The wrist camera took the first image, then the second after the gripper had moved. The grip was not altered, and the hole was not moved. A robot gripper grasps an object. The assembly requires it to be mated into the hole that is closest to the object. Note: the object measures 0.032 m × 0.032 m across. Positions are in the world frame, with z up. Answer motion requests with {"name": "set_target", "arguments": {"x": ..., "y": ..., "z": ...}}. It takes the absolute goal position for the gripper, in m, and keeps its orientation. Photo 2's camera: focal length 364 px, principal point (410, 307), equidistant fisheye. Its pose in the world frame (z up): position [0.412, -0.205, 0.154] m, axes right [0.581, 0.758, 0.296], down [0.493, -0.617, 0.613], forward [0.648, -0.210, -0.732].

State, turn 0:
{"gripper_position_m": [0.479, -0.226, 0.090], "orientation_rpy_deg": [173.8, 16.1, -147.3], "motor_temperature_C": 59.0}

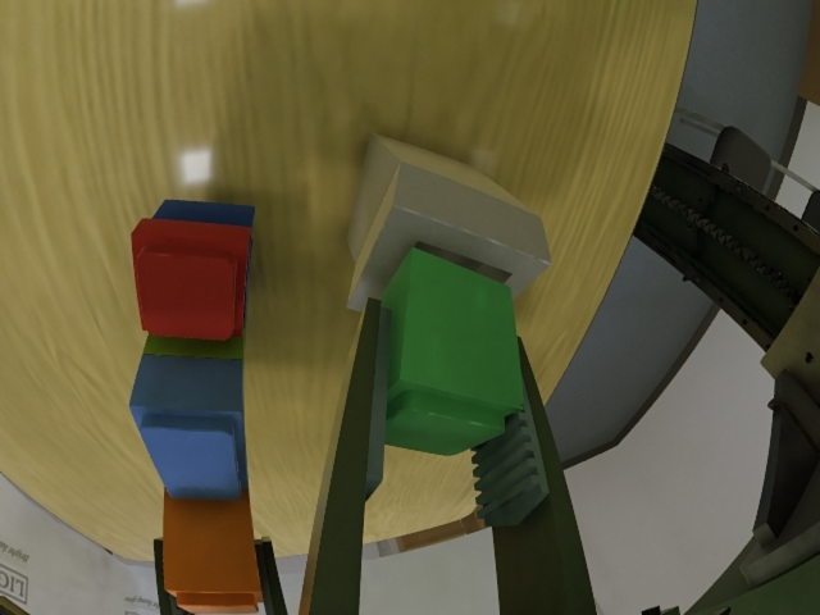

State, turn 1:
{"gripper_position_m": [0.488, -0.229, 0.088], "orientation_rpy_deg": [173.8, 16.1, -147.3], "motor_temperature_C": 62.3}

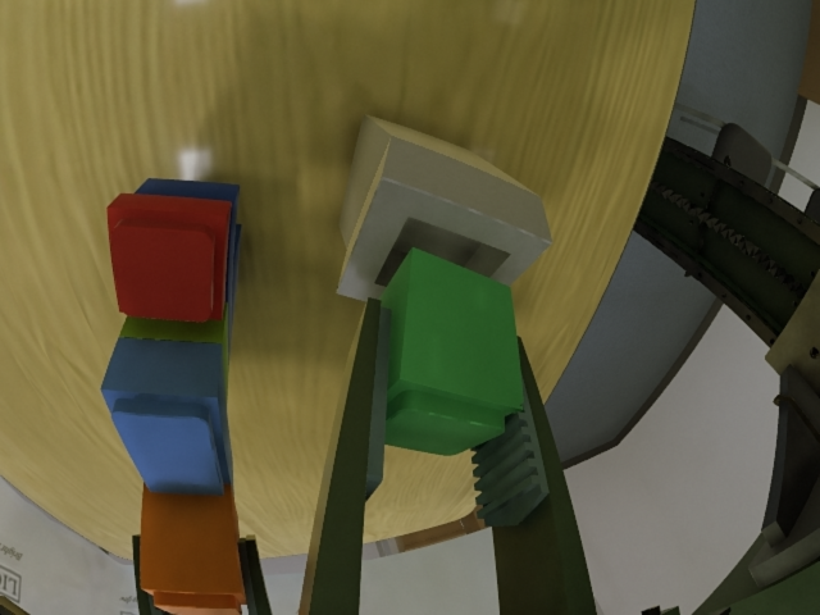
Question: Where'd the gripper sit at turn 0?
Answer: [0.479, -0.226, 0.090]

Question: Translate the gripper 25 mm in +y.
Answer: {"name": "set_target", "arguments": {"x": 0.488, "y": -0.204, "z": 0.088}}
